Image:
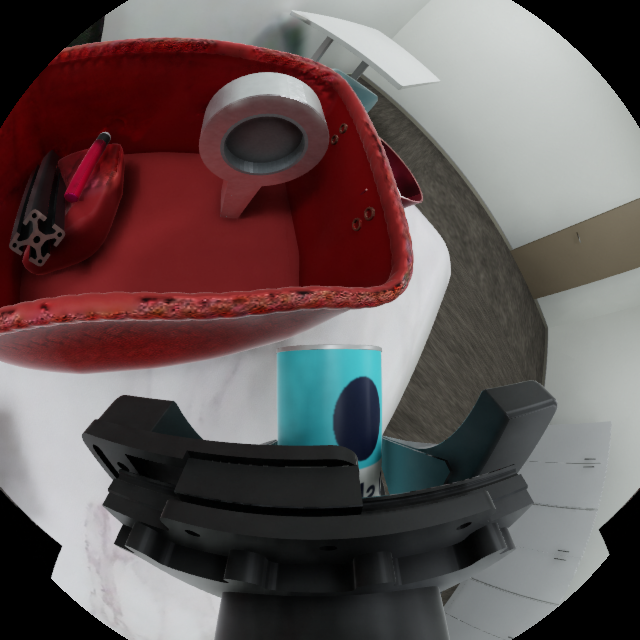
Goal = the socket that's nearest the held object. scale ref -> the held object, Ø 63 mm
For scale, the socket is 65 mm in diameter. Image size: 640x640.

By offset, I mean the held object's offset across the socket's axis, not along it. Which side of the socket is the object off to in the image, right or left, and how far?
Right, 26 mm
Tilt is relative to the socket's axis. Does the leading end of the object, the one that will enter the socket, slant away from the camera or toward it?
away
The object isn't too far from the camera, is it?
Yes, it is.
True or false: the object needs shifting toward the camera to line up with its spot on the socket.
True
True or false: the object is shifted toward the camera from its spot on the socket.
False
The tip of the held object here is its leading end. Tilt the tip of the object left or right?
Left
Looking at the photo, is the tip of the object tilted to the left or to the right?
To the right.
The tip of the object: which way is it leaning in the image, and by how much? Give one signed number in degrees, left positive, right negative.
-8°
